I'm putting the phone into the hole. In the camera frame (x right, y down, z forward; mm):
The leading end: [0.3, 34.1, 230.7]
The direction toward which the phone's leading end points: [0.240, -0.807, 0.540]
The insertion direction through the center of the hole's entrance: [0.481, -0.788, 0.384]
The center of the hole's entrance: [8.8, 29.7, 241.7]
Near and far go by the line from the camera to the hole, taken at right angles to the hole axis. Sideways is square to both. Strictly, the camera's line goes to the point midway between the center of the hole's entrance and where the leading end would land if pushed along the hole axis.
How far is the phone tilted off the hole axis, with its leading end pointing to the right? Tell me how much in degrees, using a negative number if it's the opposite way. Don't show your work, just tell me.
-13
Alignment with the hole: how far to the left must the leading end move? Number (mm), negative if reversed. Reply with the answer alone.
-4
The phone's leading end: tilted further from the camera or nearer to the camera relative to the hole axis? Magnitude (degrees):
further, 10°
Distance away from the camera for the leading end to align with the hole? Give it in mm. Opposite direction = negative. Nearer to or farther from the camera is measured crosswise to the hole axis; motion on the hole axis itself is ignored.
7
